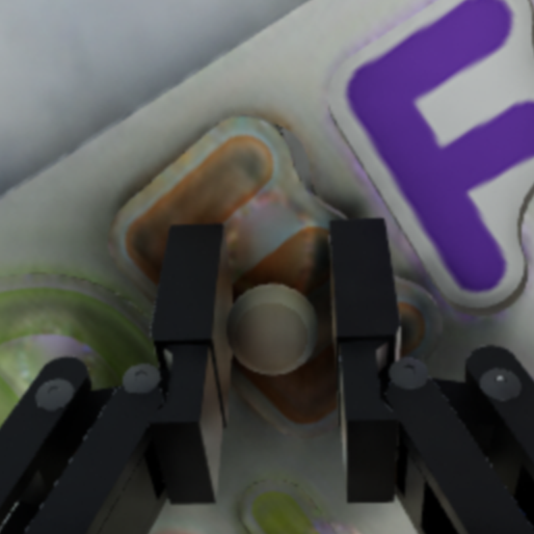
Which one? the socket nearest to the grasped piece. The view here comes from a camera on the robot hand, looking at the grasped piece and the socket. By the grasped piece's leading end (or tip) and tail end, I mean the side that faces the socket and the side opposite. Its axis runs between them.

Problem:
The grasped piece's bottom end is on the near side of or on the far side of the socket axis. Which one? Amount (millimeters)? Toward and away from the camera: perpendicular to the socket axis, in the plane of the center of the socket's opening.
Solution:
Near side, 2.8 mm
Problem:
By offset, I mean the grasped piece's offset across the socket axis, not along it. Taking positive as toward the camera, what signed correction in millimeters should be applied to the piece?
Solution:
-2.8 mm
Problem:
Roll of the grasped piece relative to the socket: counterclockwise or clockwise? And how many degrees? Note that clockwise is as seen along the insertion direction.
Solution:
Counterclockwise, 8°
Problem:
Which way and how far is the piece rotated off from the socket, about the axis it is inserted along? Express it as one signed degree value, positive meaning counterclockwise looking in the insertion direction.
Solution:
+8°
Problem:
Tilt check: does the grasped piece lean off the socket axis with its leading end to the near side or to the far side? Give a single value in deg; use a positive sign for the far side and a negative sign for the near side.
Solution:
7
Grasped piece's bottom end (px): [276, 280]
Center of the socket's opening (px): [275, 280]
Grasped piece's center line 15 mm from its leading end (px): [272, 313]
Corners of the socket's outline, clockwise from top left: [102, 214], [273, 98], [441, 343], [276, 433]
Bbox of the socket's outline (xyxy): [102, 98, 441, 433]
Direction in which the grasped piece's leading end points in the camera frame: [0.06, -0.32, 0.95]
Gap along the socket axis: 6.1 mm
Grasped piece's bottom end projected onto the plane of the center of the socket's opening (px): [278, 263]
